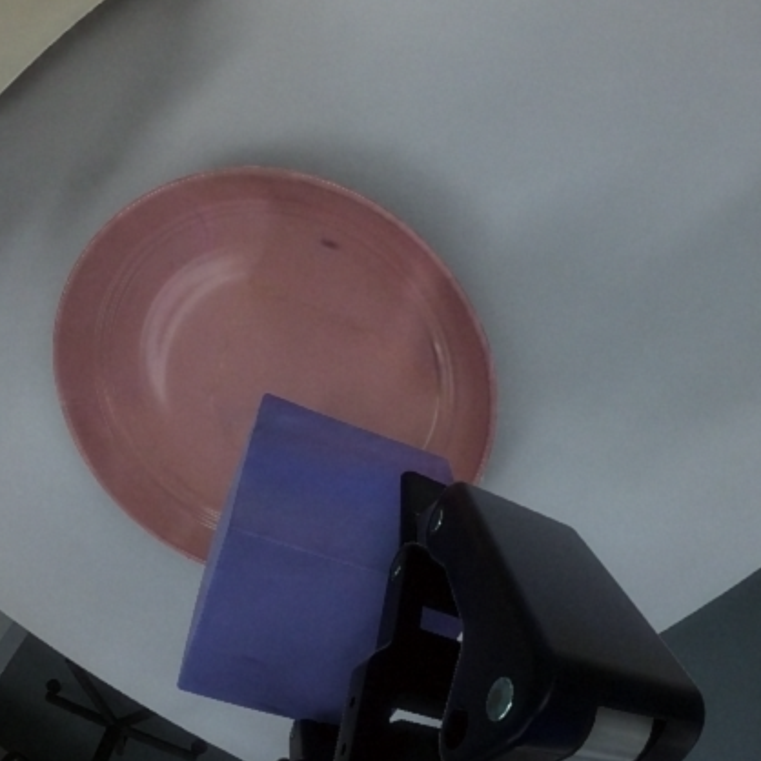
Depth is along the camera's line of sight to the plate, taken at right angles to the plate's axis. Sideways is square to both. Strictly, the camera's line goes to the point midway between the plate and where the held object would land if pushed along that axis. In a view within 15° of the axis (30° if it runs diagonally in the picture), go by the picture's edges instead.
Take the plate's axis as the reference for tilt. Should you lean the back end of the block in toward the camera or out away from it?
away

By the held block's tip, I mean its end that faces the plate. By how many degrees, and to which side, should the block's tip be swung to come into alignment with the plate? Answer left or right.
8 degrees, right

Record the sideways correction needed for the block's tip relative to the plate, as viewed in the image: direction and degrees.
Right, 8°

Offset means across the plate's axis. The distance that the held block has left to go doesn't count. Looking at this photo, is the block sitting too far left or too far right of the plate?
It's sitting too far right.

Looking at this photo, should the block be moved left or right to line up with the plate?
It should be moved left.

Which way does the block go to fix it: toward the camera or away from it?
Away from the camera, 21.5 mm.

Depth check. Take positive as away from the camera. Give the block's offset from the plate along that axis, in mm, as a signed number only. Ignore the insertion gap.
-21.5
